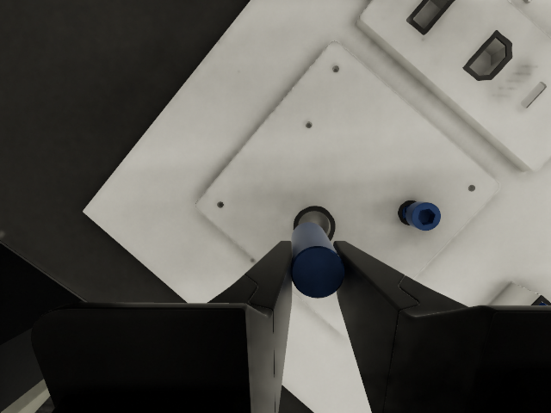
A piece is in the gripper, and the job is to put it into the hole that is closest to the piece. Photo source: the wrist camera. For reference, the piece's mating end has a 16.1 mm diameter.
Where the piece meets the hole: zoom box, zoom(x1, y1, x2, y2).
zoom(250, 210, 360, 320)
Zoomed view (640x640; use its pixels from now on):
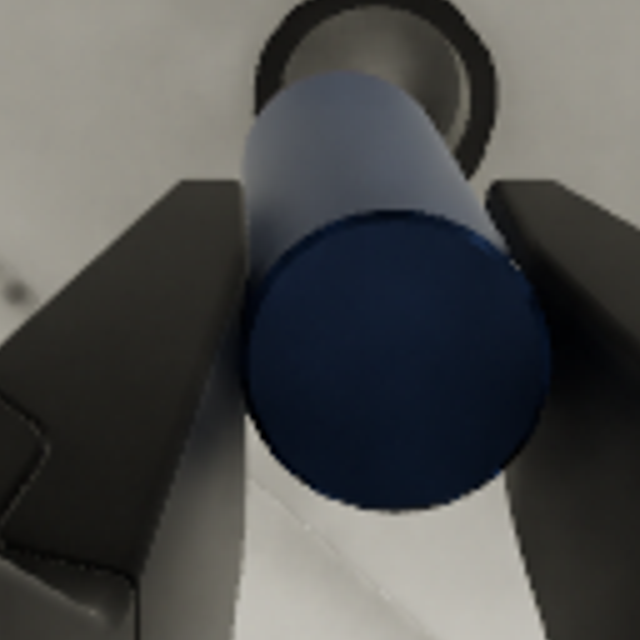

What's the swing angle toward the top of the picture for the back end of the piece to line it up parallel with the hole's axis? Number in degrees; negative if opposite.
1

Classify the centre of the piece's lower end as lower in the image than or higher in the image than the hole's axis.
lower

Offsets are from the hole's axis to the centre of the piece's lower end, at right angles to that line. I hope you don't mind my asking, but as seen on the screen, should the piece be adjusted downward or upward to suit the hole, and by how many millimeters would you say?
Upward, 2.9 mm

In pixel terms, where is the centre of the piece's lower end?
(342, 169)

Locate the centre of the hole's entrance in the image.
(374, 101)

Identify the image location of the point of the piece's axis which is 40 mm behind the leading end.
(379, 307)

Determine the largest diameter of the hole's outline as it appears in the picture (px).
193 px

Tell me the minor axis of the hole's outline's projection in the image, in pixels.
189 px

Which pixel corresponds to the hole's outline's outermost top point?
(375, 5)

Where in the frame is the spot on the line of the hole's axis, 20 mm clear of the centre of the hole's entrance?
(393, 138)

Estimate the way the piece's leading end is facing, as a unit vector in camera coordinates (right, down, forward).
[0.06, -0.09, 0.99]

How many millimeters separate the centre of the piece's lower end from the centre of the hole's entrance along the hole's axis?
Hard to tell when looking along the axis: roughly 7 to 24 mm. A look from the side would settle it.

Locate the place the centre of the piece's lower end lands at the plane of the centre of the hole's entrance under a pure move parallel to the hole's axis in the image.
(331, 133)
